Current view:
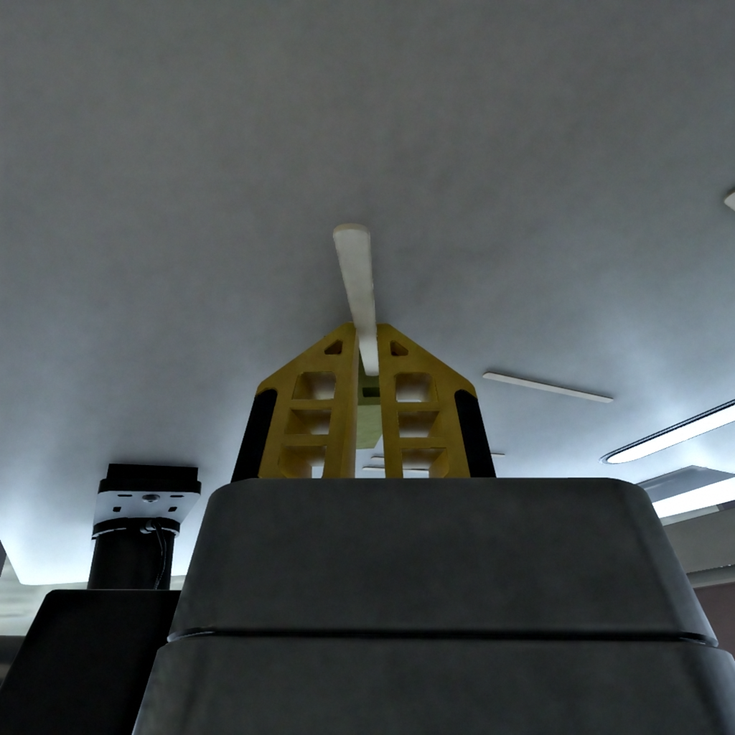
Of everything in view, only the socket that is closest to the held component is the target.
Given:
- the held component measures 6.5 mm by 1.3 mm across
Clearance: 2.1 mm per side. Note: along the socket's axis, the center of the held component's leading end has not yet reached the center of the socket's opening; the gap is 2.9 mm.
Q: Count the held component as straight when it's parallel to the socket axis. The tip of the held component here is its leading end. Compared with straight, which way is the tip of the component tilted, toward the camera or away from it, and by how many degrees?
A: Away from the camera, 26°
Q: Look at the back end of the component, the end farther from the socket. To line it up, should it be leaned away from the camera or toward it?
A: Away
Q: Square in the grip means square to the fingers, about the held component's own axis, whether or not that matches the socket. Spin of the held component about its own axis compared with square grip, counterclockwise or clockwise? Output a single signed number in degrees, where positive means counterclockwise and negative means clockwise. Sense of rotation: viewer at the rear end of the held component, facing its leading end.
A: -1
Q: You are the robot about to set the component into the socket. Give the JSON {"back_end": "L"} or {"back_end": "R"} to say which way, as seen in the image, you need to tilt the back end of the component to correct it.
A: {"back_end": "R"}
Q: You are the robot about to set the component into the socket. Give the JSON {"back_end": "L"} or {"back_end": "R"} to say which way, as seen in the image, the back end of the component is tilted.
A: {"back_end": "L"}
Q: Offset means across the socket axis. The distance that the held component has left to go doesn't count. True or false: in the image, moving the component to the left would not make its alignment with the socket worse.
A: False
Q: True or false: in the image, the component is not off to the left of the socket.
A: False
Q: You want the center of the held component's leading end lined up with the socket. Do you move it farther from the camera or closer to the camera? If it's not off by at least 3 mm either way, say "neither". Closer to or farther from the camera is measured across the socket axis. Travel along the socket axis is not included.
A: Closer
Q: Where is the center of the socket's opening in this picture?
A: (373, 392)
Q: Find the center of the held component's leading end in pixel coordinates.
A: (372, 374)
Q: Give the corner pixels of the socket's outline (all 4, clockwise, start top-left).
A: (361, 387), (382, 387), (384, 396), (363, 397)
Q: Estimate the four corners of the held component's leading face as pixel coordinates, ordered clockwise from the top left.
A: (366, 373), (378, 373), (378, 375), (366, 375)
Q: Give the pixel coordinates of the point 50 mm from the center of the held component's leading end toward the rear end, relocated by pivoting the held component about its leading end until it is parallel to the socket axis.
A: (399, 308)
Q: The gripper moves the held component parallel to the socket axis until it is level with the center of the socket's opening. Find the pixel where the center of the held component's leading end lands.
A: (371, 377)
